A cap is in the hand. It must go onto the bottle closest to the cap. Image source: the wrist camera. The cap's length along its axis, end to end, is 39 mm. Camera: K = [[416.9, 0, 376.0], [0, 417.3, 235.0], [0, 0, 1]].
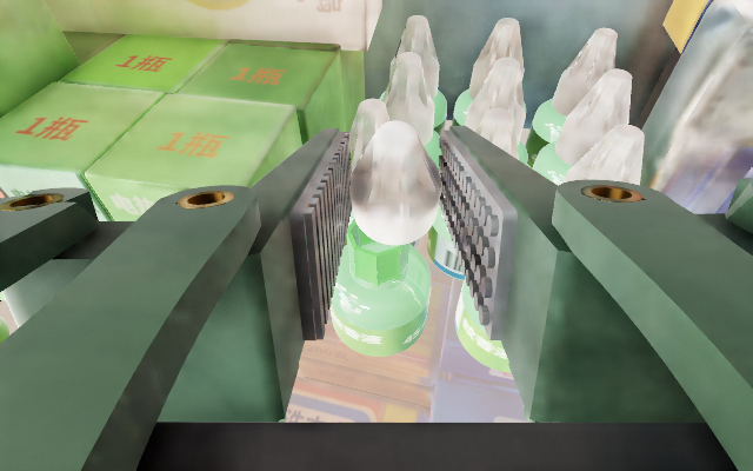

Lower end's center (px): (394, 205)
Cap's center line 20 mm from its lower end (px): (395, 175)
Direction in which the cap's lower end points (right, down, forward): [0.04, 0.33, 0.94]
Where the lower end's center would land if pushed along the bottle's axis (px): (394, 230)
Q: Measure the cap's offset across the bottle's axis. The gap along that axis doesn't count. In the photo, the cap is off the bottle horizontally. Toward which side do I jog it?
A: The left side
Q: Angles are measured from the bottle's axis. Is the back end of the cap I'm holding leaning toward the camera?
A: Yes.
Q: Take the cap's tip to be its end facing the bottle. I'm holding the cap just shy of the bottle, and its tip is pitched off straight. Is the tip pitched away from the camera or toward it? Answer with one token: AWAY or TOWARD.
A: AWAY
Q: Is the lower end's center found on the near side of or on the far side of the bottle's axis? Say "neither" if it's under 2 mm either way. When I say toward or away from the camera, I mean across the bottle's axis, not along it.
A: neither
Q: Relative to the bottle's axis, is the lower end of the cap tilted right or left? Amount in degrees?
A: Right, 1°
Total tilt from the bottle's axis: 23°
